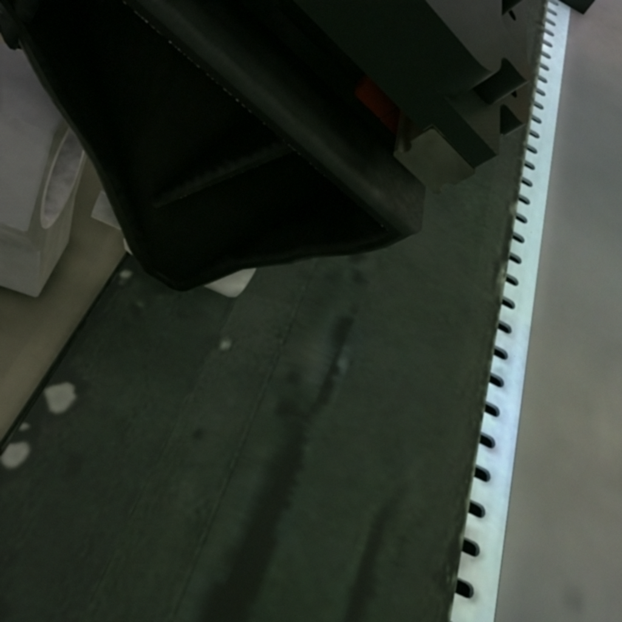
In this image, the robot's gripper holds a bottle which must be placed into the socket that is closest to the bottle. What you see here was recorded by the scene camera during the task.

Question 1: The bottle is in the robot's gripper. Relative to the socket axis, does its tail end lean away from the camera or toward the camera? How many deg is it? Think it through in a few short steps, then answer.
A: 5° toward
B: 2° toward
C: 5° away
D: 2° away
If it were straight, the bottle would be seen about 81° from end-on
It's seen about 86° from end-on
Its tail end leans 86 - 81 = 5° away from the camera, so its leading end points toward the camera
Answer: C
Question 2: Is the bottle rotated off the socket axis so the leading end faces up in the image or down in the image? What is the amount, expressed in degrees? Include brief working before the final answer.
Leading end at (101, 194)
10 mm back along its center line: (141, 212)
If it were straight, that would be at (142, 209)
The difference has a component of 3.3 px down in the image
At about 4.11 px/mm, that's 3.3 / 4.11 = 0.8 mm
Its tail end leans asin(0.8 / 10) = 5° that way, so its leading end points up in the image
Answer: up, 5°
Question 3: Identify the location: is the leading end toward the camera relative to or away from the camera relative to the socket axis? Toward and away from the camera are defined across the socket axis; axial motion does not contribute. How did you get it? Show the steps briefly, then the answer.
Leading end at (101, 194), socket at (65, 171)
Gap along the axis ≈ 8.3 mm
Pushed straight in, it lands at (67, 181)
Its miss has a component of 4.6 px away from the camera
Scale that way ≈ 0.96 px/mm
Offset = 4.6 / 0.96 = 4.8 mm
Answer: away
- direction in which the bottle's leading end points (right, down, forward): [-0.88, -0.39, -0.28]
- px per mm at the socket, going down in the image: 4.4
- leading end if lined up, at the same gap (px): (101, 184)
